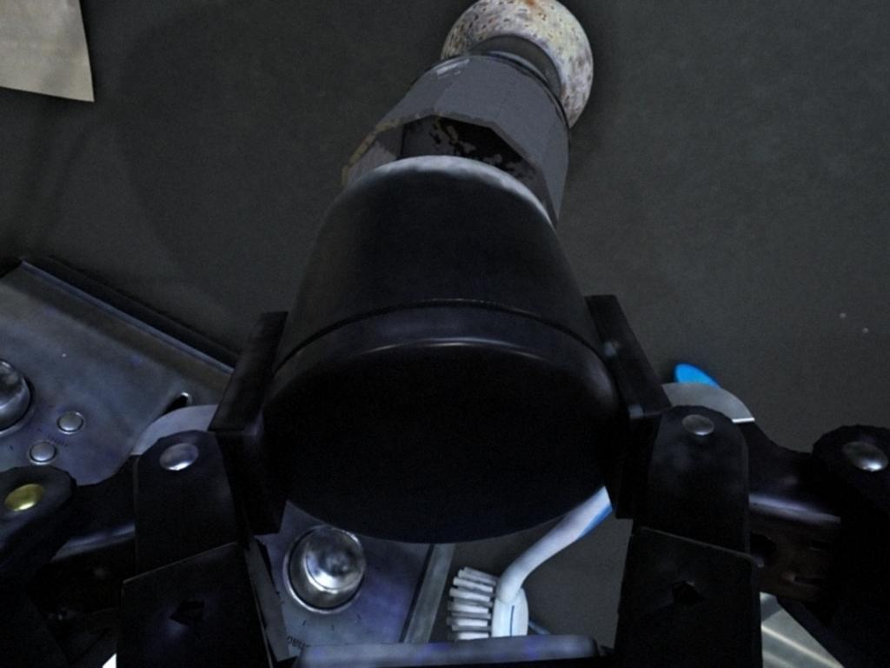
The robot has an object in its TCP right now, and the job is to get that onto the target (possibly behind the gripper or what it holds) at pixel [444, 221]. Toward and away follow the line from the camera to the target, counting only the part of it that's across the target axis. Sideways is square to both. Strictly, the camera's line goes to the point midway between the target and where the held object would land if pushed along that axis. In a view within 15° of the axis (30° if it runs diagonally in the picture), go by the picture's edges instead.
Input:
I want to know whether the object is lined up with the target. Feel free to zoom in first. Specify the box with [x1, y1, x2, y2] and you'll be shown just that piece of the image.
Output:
[130, 90, 650, 610]
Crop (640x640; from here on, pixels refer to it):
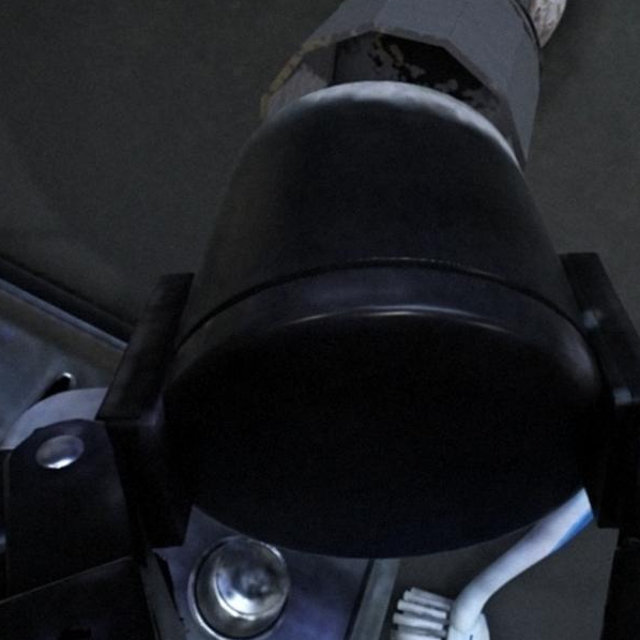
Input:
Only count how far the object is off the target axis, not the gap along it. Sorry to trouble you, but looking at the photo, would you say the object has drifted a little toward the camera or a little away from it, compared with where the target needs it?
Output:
away
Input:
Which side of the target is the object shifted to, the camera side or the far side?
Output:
The far side, 3 mm.
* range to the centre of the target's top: 14.8 cm
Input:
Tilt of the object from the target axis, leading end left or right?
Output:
left
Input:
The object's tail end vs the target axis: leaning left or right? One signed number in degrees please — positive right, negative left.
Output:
17
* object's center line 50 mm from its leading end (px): [380, 455]
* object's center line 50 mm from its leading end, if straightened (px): [286, 388]
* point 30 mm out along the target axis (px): [344, 245]
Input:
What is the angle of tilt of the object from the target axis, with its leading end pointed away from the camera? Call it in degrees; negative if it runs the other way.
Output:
-7
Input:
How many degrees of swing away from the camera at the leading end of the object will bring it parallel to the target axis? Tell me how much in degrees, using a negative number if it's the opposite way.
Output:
7
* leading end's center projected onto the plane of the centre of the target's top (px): [387, 181]
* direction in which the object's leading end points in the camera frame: [-0.02, -0.74, 0.68]
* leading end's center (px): [376, 204]
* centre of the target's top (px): [386, 162]
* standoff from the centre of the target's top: 9 mm
